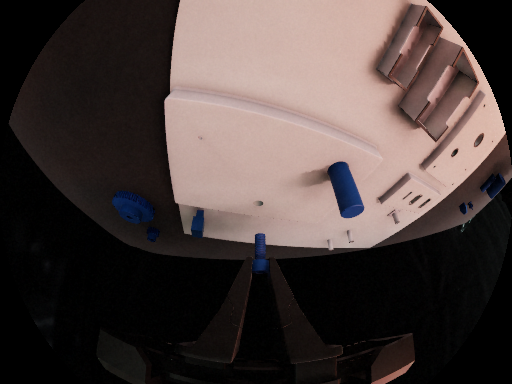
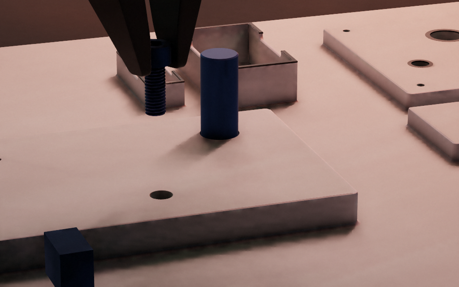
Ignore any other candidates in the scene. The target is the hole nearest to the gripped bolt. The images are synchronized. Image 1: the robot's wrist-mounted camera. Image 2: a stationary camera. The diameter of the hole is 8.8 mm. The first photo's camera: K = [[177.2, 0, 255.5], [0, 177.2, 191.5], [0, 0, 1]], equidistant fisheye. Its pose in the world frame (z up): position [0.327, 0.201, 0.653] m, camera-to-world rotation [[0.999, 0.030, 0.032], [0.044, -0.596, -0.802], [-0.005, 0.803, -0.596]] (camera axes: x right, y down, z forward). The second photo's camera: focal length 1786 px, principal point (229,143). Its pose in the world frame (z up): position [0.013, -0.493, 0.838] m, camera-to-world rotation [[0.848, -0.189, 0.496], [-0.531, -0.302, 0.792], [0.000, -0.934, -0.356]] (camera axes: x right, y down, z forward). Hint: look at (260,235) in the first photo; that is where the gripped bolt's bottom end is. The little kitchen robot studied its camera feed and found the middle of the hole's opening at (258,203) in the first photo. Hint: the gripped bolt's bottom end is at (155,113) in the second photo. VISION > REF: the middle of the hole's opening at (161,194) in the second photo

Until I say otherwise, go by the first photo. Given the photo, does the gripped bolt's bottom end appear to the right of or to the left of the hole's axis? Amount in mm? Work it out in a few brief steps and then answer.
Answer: Leading end at (260,235), hole at (258,203)
Gap along the axis ≈ 32.1 mm
Pushed straight in, it lands at (259,200)
Its miss has a component of 1.8 px right
Scale that way ≈ 1.16 px/mm
Offset = 1.8 / 1.16 = 1.6 mm
So: 1.6 mm right

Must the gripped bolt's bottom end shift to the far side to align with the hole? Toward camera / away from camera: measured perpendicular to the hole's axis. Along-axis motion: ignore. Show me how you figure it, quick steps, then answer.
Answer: The first photo: leading end at (260,235), hole at (258,203)
The second photo: leading end at (155,113), hole at (161,194)
Let g be the gap along the axis, d the offset away from the first photo's camera, and s the offset to the right in the first photo
s ≈ 1.6 mm
In the first photo it looks 24.0 mm out along the axis: 0.84 g + 0.54 d = 24.0
In the second photo it looks 31.8 mm out along the axis: 0.92 g - 0.32 d + 0.21 s = 31.8
Solving: g = 32.2 mm, d = -5.7 mm
So: yes

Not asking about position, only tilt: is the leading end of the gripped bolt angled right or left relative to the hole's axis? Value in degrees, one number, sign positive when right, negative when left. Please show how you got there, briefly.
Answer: Leading end at (260,235)
20 mm back along its center line: (260,260)
If it were straight, that would be at (260,260)
The difference has a component of 0.1 px left
At about 1.41 px/mm, that's 0.1 / 1.41 = 0.1 mm
Its tail end leans asin(0.1 / 20) = 0° that way
So: 0

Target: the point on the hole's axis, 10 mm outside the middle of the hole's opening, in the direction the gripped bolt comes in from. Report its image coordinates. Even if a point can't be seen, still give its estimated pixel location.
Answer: (258,213)

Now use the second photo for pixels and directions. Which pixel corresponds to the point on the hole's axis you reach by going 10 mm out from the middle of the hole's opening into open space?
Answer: (160,171)

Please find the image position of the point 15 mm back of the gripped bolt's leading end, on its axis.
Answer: (154,76)

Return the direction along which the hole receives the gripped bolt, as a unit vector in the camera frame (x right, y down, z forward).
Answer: [0.00, 0.93, 0.36]

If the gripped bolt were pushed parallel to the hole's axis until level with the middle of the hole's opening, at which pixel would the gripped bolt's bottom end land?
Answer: (156,189)

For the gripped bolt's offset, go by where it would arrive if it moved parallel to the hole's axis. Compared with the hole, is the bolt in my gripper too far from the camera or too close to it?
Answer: It's too far from the camera.
